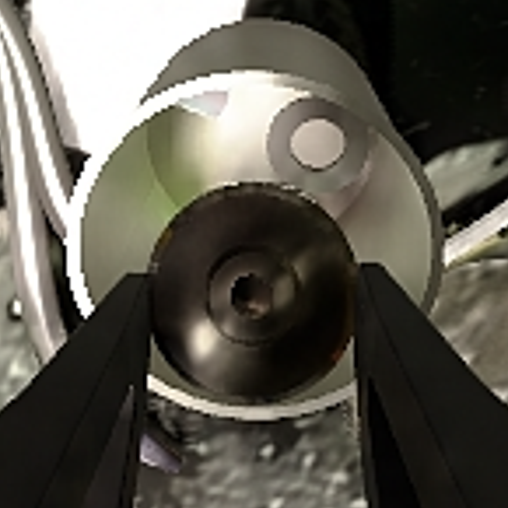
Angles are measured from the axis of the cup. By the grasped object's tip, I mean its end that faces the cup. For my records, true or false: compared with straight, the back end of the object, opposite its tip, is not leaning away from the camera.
True
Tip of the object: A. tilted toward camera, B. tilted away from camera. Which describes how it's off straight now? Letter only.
B
